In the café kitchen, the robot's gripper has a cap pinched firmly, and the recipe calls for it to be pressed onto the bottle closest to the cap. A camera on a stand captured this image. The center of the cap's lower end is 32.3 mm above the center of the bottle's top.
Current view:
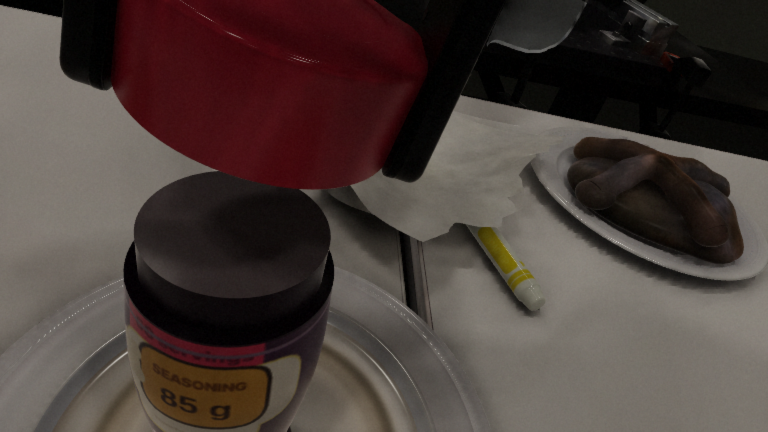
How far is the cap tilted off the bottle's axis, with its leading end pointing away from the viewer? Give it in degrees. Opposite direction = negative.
0

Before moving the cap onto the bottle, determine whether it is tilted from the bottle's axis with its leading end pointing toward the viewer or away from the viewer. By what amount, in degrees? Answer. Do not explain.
0 deg

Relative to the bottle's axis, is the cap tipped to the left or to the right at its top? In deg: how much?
9 deg right

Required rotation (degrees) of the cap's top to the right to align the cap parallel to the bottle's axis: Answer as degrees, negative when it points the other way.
-9

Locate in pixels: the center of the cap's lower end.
(263, 103)

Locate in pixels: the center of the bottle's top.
(238, 225)

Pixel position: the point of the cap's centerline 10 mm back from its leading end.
(278, 53)

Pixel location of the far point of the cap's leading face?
(266, 49)

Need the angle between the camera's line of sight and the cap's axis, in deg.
63

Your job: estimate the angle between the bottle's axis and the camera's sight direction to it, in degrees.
48

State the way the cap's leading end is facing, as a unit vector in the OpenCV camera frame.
[-0.39, 0.73, 0.56]

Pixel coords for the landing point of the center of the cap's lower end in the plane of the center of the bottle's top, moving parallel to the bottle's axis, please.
(251, 232)

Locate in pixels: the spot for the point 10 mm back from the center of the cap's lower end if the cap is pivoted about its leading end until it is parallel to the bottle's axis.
(268, 51)
